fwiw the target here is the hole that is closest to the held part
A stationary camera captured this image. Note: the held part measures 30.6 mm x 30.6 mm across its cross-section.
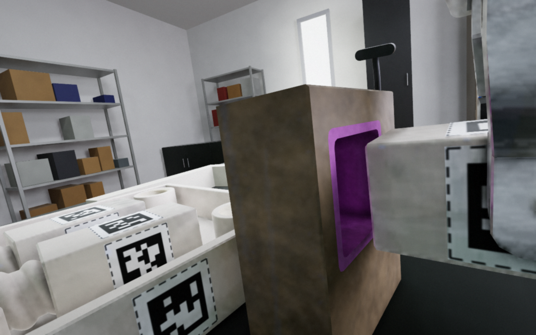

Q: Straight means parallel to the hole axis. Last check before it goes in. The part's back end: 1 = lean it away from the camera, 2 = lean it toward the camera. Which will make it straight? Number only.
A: 2
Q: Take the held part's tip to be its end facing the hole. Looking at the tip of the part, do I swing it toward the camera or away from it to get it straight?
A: Away
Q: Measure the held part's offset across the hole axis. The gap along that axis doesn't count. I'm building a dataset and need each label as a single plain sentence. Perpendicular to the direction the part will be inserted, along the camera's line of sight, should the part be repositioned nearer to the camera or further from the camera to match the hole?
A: It should be repositioned nearer to the camera.
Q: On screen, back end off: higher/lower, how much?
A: Higher, 2°
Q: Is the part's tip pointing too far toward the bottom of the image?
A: Yes
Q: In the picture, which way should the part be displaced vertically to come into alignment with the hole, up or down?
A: Down
